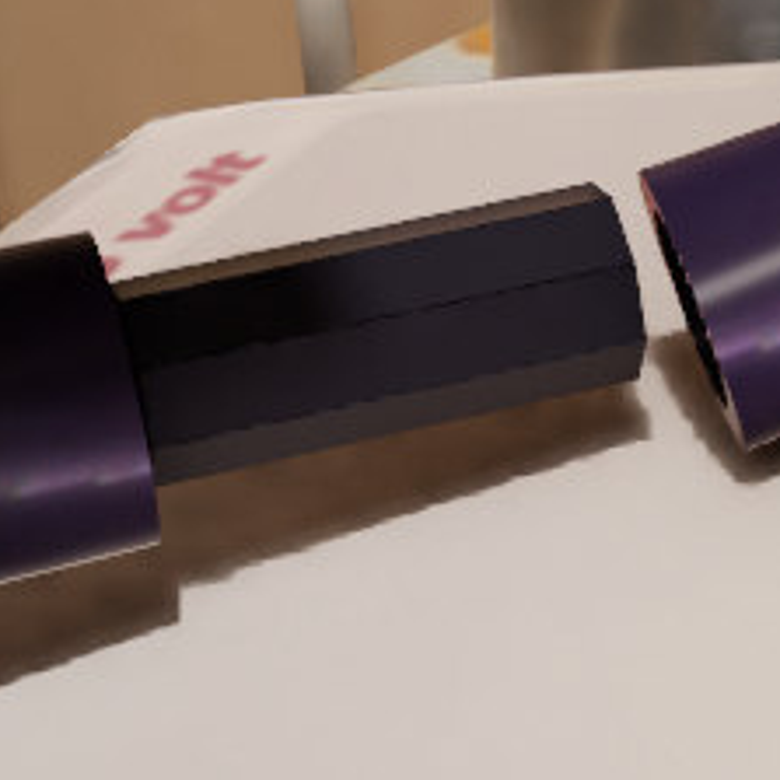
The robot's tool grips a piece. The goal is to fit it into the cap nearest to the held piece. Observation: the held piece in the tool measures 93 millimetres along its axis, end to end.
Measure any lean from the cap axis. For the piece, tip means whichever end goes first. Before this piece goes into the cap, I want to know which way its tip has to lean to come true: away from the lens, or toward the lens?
Toward the lens
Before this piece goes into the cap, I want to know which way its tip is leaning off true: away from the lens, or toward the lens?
Away from the lens
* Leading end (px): (615, 280)
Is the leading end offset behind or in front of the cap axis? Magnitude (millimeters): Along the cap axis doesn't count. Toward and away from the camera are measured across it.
Can't tell exactly from this view: probably between 0 mm and 13 mm behind. I'd look again from closer, or from another side.
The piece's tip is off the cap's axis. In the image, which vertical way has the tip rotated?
Down
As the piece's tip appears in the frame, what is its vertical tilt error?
Tip tilted down
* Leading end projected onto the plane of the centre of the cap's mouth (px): (668, 260)
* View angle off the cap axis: 85°
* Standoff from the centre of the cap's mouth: 4 mm
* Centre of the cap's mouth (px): (691, 309)
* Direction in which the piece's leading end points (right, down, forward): [0.93, -0.20, 0.30]
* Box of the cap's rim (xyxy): [654, 207, 729, 410]
